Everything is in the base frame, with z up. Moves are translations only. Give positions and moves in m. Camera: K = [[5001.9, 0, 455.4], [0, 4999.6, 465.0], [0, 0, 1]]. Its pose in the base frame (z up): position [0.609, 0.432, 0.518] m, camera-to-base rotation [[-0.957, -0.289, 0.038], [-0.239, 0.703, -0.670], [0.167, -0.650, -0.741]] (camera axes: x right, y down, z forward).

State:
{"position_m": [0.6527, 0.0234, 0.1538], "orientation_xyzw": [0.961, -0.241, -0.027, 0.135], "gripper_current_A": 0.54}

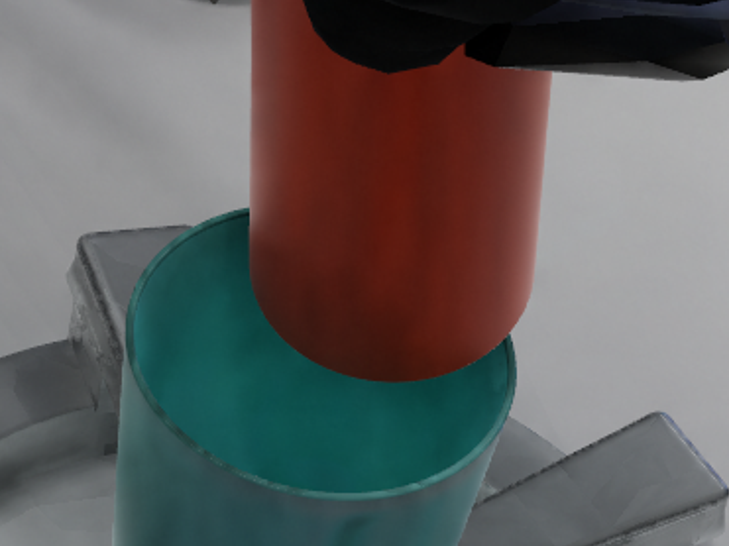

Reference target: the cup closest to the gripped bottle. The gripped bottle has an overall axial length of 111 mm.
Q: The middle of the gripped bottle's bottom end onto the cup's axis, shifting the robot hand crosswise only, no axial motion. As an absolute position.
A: [0.6576, 0.0349, 0.1538]
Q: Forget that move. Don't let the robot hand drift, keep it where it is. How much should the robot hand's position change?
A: [0.0000, 0.0000, 0.0000]
